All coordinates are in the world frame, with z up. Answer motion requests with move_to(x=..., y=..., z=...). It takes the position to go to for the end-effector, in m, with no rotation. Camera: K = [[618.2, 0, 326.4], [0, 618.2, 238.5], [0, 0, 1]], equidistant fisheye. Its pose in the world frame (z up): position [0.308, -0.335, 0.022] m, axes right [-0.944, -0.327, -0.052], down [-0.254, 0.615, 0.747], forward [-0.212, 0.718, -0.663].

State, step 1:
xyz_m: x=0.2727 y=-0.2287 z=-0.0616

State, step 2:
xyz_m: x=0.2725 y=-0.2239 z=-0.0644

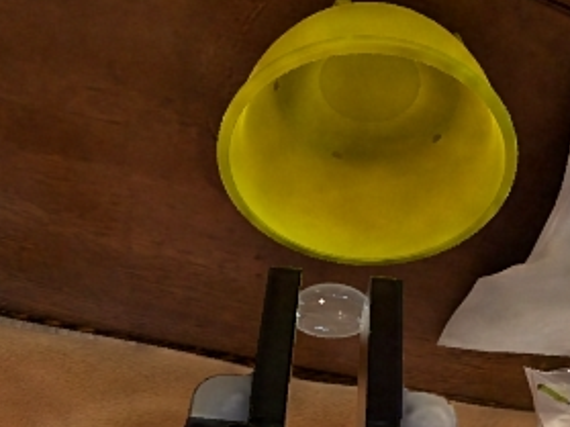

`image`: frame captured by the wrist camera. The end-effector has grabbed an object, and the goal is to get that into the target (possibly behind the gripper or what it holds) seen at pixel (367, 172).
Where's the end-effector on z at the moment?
-0.0644 m

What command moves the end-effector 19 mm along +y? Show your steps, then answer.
Now at x=0.2725 y=-0.2239 z=-0.0644
Move by x=0.0000 y=0.0190 z=0.0000
x: 0.2725 + 0.0000 = 0.2725
y: -0.2239 + 0.0190 = -0.2049
z: -0.0644 + 0.0000 = -0.0644
=> move_to(x=0.2725, y=-0.2049, z=-0.0644)

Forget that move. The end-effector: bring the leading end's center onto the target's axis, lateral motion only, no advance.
move_to(x=0.2775, y=-0.2584, z=-0.0644)
